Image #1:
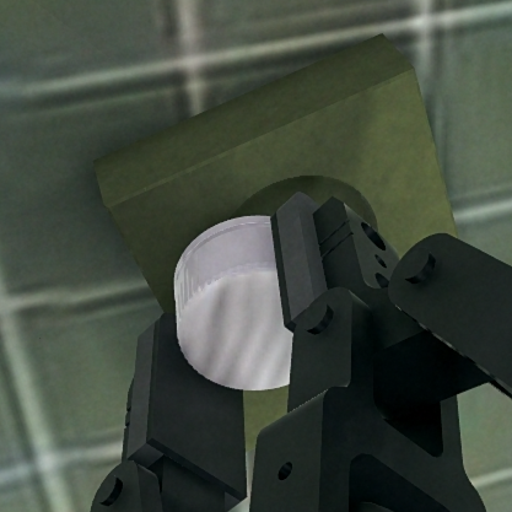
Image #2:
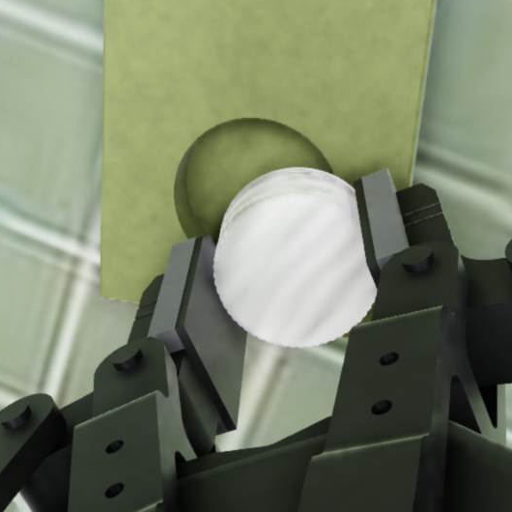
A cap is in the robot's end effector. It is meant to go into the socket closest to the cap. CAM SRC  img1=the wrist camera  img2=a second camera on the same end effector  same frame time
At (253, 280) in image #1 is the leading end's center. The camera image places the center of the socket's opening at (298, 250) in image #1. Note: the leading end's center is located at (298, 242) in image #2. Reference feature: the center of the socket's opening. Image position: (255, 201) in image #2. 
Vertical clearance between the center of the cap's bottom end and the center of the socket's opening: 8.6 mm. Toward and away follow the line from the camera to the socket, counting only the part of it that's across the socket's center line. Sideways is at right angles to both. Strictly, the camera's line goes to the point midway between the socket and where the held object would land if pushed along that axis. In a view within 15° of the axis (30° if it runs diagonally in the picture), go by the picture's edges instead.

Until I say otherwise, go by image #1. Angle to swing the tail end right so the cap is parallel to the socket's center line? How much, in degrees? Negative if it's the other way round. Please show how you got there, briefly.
Leading end at (253, 280)
10 mm back along its center line: (258, 312)
If it were straight, that would be at (266, 310)
The difference has a component of 8.0 px left
At about 5.23 px/mm, that's 8.0 / 5.23 = 1.5 mm
Its tail end leans asin(1.5 / 10) = 9° that way, so its leading end points right
Answer: 9
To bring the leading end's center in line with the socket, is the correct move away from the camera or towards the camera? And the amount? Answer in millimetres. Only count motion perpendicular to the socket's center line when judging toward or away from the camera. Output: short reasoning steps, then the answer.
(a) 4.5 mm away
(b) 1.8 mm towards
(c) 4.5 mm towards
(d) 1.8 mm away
Image #1: leading end at (253, 280), socket at (298, 250)
Image #2: leading end at (298, 242), socket at (255, 201)
Let g be the gap along the axis, d the offset away from image #1's camera, and s the offset to the right in image #1
s ≈ -10.9 mm
In image #1 it looks 1.2 mm out along the axis: 0.6 g + 0.8 d + 0.03 s = 1.2
In image #2 it looks 1.8 mm out along the axis: 0.38 g - 0.8 d + 0.46 s = 1.8
Solving: g = 8.5 mm, d = -4.5 mm
Answer: a
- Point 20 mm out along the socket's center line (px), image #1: (327, 306)
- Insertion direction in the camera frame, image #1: [-0.29, -0.58, 0.76]
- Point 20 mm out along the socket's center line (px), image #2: (232, 234)
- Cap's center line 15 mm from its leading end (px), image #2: (296, 273)
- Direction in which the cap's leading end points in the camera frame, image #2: [0.05, -0.37, 0.93]
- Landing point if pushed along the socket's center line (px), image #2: (306, 227)
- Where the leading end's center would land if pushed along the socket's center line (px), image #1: (243, 257)
